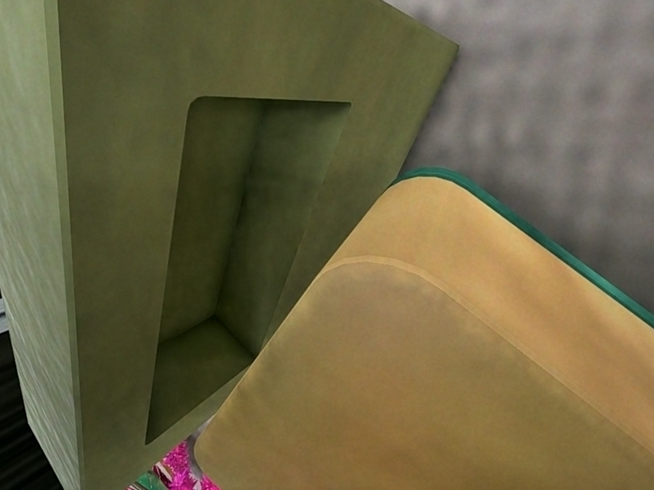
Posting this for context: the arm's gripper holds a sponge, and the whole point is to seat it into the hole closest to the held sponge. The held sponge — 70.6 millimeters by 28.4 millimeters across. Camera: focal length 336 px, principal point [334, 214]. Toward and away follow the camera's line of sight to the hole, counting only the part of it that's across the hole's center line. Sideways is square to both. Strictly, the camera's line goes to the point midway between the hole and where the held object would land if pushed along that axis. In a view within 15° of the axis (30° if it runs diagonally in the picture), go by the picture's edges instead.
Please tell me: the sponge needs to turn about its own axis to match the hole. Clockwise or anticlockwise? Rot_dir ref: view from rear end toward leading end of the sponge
clockwise
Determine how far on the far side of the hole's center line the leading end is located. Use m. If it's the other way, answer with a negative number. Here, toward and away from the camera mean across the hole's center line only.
0.0001
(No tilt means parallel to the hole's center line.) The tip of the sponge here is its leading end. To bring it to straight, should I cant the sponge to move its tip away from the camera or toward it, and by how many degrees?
Tip away from the camera, 16°
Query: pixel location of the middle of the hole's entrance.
[239, 290]
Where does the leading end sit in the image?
[284, 323]
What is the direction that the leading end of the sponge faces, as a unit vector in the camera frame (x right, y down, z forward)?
[-0.79, -0.60, 0.09]
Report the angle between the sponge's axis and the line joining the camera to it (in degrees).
89°
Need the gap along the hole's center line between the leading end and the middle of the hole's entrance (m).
0.0107 m
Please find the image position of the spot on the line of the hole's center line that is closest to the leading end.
[279, 328]
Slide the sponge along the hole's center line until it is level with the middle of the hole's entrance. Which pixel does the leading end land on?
[244, 285]
